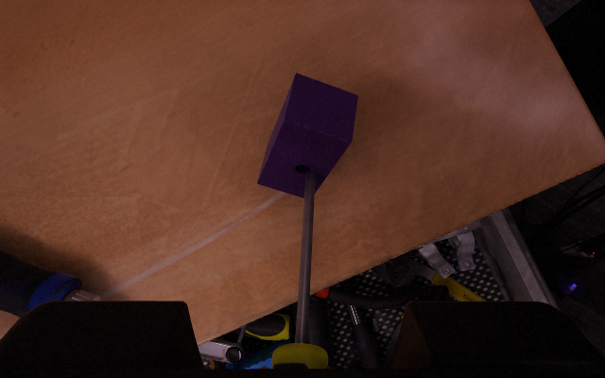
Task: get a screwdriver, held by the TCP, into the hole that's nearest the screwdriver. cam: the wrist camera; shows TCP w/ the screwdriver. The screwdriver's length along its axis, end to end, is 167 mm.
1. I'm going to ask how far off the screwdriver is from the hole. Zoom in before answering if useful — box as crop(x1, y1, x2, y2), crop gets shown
crop(260, 130, 360, 230)
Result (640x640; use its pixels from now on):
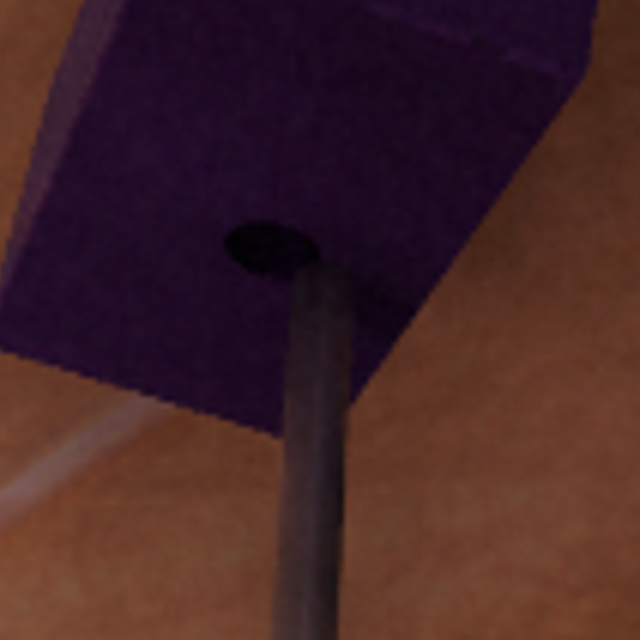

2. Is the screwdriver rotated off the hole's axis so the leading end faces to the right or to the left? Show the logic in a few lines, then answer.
Leading end at (323, 273)
20 mm back along its center line: (312, 511)
If it were straight, that would be at (277, 509)
The difference has a component of 34.6 px to the right
At about 14.21 px/mm, that's 34.6 / 14.21 = 2.4 mm
Its rear end leans asin(2.4 / 20) = 7° that way, so its leading end points to the left
Answer: Left

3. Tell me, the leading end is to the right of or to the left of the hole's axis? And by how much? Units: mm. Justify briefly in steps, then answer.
Leading end at (323, 273), hole at (273, 250)
Gap along the axis ≈ 1.6 mm
Pushed straight in, it lands at (326, 256)
Its miss has a component of 53.6 px to the right
Scale that way ≈ 13.37 px/mm
Offset = 53.6 / 13.37 = 4.0 mm
Answer: 4.0 mm right

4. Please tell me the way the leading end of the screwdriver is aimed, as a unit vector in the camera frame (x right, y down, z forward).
[0.05, -0.85, 0.53]
